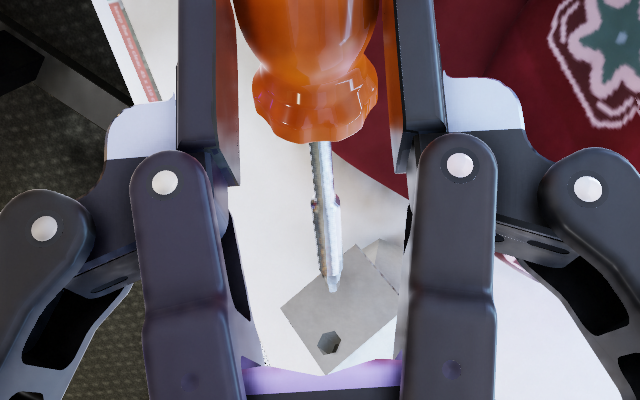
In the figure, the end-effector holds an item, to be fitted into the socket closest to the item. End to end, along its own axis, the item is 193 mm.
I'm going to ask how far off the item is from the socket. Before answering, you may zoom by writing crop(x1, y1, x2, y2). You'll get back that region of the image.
crop(240, 230, 410, 400)
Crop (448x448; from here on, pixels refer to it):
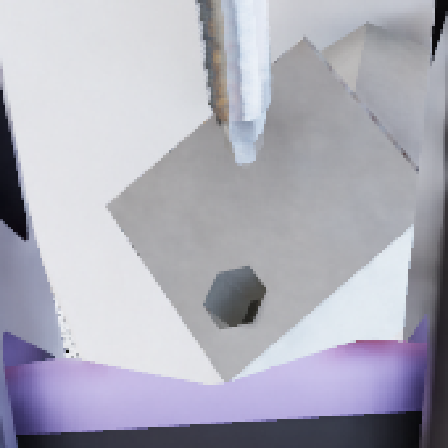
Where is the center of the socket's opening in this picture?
[234, 297]
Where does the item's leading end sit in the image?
[245, 163]
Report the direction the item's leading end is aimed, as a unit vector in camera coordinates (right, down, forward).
[0.06, 0.55, 0.83]
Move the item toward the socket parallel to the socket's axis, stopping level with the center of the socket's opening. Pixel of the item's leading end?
[288, 205]
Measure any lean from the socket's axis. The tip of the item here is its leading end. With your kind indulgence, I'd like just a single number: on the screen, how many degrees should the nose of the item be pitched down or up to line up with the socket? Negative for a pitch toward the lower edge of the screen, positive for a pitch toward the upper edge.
+2°
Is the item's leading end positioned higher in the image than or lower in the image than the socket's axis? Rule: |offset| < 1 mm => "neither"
higher
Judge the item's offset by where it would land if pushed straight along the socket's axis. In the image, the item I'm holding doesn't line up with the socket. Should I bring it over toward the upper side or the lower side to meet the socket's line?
lower
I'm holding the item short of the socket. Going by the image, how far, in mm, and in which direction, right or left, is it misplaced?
9.0 mm, right
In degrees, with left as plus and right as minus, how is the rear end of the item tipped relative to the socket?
-20°
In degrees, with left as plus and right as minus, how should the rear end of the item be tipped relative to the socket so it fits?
+20°
